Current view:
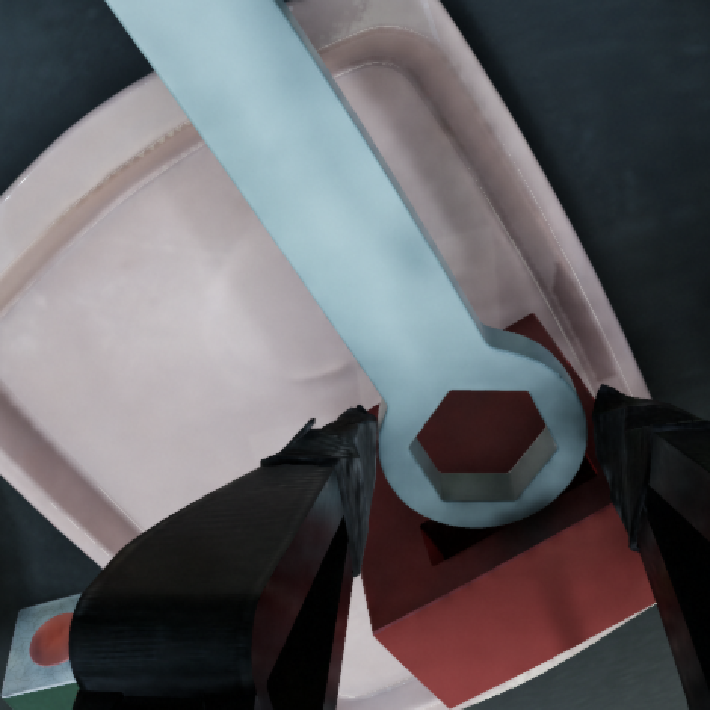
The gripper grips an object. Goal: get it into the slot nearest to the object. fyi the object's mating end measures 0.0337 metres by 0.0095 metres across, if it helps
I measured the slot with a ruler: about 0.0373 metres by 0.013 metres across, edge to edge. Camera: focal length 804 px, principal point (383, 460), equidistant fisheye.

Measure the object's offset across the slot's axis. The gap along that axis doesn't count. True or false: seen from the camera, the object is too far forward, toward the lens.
True
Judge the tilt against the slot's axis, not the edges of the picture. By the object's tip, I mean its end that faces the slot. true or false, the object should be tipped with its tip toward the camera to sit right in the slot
false
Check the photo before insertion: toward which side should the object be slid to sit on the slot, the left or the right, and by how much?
The left, 2.9 mm
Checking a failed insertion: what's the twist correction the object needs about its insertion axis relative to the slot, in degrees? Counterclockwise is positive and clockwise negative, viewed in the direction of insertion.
6°
